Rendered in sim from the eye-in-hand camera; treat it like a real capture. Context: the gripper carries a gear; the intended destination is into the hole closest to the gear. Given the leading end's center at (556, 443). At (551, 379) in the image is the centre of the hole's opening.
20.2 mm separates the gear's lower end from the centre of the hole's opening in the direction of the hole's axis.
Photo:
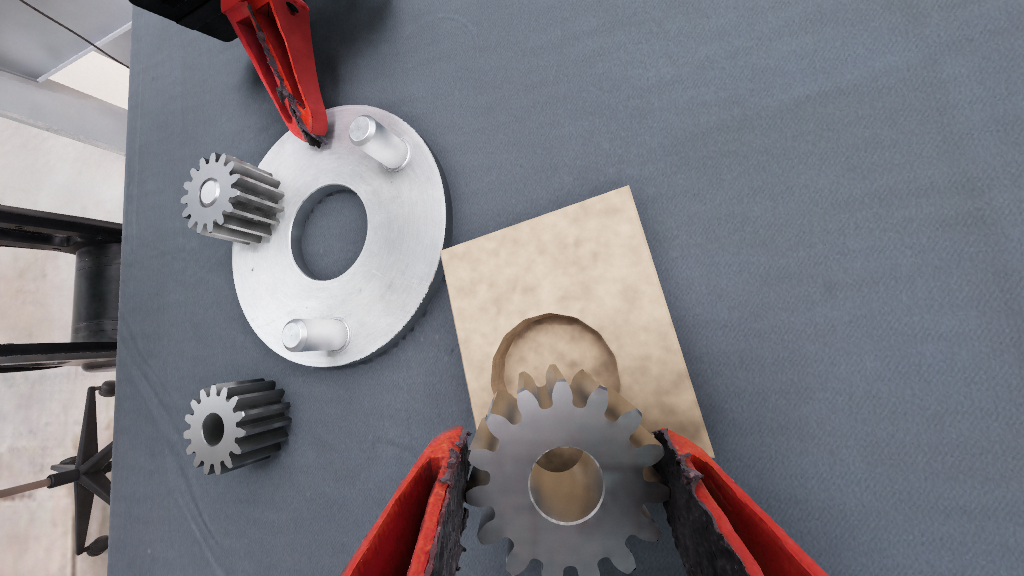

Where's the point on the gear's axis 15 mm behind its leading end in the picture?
(561, 465)
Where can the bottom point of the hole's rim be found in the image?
(552, 447)
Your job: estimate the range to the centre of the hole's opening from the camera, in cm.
12.8 cm
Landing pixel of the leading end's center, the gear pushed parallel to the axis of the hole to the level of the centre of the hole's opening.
(569, 425)
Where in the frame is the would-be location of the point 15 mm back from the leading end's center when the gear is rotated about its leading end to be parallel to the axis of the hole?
(542, 461)
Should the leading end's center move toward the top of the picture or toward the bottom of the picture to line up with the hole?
Up
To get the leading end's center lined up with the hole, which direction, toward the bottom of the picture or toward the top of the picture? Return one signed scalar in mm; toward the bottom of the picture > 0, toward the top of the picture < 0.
-14.5
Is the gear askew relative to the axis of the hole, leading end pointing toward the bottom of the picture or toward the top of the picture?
Up
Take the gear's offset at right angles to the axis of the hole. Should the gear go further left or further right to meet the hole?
left
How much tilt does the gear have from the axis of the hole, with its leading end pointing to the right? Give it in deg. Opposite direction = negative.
-17
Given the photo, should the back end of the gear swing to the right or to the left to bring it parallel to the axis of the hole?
Left
